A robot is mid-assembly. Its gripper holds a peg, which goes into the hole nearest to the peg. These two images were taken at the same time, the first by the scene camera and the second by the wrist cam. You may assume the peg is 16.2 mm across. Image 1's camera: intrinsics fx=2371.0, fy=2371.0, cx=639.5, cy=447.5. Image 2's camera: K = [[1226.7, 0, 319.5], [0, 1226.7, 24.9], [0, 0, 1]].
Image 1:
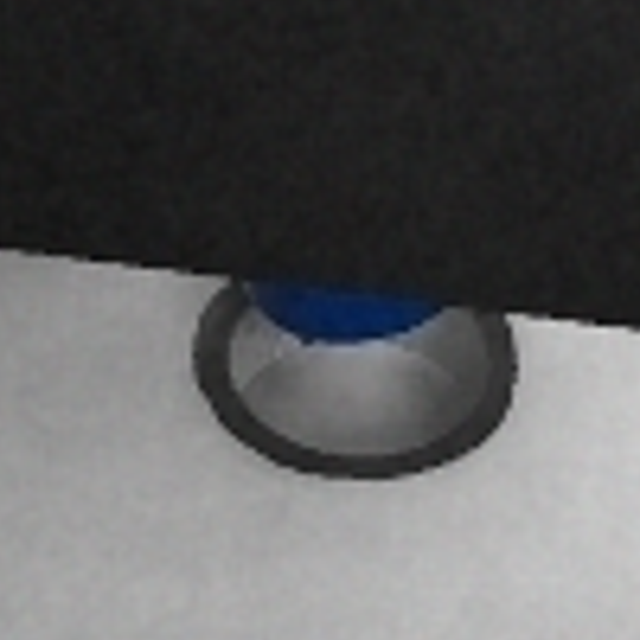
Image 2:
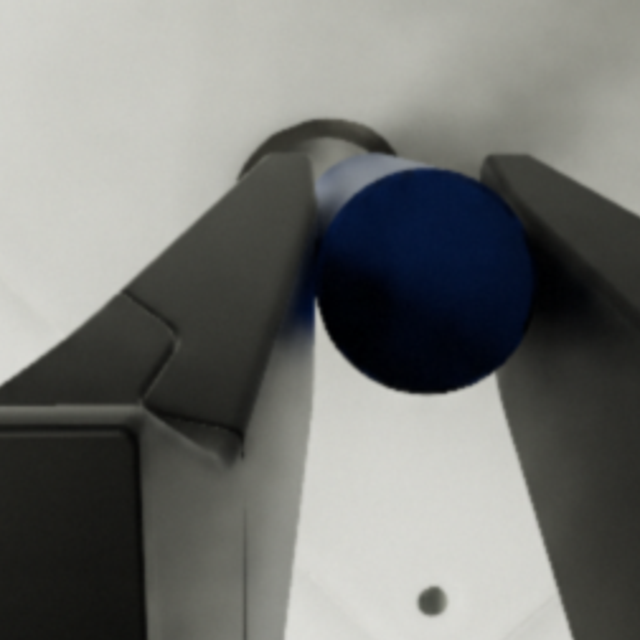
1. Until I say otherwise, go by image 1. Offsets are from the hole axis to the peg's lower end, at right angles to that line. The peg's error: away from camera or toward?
Away from the camera.

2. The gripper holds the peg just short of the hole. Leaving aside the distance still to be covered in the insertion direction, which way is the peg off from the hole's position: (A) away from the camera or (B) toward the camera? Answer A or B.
A

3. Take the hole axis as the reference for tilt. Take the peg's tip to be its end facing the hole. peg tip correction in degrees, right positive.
-13

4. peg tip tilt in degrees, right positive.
13

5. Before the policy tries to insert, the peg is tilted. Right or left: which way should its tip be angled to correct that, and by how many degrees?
Left, 13 degrees
